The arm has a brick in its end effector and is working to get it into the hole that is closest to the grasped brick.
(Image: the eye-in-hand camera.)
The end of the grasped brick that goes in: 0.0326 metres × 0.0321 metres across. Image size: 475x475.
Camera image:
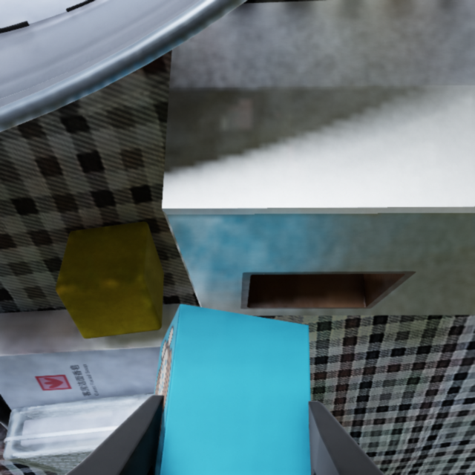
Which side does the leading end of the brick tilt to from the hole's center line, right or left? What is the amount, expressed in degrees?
right, 3°

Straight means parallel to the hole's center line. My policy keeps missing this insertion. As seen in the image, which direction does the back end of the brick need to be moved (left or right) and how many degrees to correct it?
Right, 3 degrees

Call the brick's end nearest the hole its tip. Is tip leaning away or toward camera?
away

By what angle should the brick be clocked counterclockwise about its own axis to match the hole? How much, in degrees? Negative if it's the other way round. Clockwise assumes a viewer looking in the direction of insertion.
15

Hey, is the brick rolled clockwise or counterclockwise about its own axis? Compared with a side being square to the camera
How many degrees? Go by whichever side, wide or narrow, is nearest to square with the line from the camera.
clockwise, 13°

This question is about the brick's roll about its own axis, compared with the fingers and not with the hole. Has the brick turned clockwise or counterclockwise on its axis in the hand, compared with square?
clockwise
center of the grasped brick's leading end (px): [229, 334]
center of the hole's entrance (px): [315, 292]
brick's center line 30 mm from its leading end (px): [219, 458]
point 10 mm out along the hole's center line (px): [318, 331]
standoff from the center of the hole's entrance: 10.1 mm
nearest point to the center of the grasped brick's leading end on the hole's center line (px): [318, 331]
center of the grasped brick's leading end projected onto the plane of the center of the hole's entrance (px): [229, 297]
